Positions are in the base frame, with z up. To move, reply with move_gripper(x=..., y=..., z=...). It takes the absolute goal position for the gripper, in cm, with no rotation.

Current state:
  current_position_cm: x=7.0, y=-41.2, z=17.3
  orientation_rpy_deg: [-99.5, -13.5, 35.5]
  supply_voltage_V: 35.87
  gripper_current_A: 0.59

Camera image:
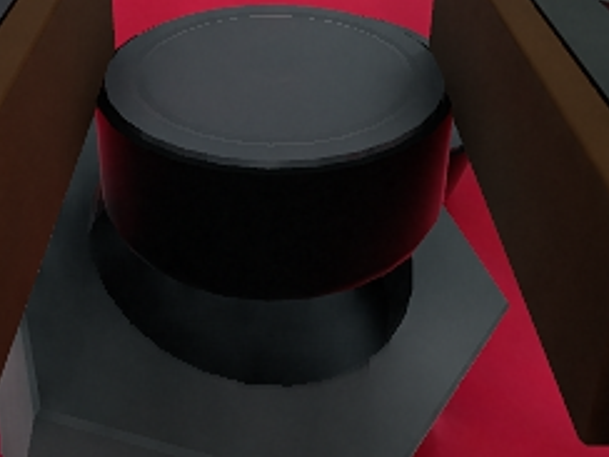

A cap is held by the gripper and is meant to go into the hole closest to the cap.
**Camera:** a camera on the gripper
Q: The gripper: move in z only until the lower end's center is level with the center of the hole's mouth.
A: move_gripper(x=7.0, y=-41.2, z=16.7)
